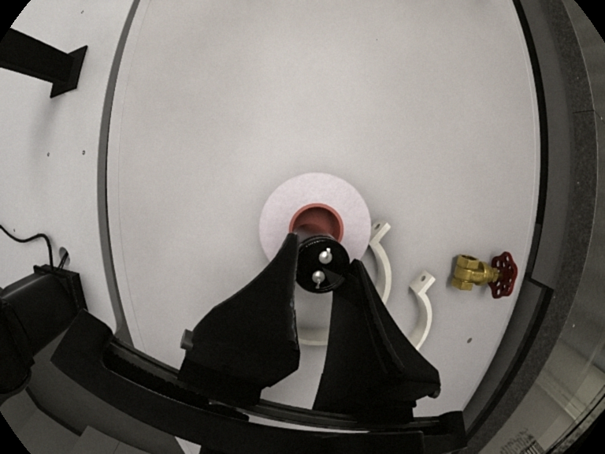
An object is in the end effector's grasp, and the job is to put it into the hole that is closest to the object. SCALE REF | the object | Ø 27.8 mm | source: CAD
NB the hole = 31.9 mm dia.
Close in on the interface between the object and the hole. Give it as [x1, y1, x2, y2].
[230, 180, 350, 300]
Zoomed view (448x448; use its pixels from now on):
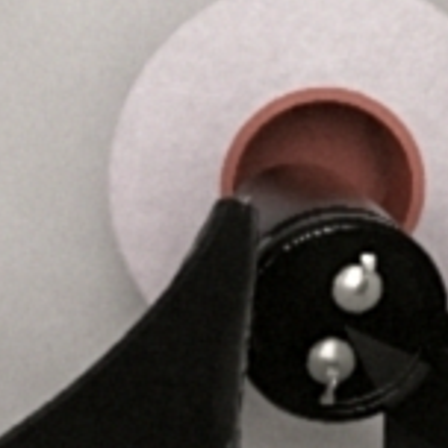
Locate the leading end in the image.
(295, 241)
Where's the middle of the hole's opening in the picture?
(323, 189)
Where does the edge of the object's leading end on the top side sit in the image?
(295, 161)
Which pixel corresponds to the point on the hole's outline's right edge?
(413, 188)
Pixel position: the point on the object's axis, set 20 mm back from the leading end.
(313, 273)
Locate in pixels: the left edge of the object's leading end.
(213, 243)
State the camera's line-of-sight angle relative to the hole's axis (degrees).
14
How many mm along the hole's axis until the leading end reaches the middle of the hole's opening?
Unclear from nearly end-on: probably 0 to 8 mm. A side view would settle it.
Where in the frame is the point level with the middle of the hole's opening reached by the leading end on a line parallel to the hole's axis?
(292, 232)
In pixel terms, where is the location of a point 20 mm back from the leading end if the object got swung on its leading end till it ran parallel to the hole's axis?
(305, 276)
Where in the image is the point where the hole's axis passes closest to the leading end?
(327, 197)
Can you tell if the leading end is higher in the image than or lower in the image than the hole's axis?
lower
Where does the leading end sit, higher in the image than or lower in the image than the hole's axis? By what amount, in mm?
7.7 mm lower
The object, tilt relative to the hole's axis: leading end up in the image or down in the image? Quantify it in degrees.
1 degree down
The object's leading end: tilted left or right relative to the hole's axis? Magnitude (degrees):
4 degrees left
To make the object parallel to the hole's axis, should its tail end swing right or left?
left
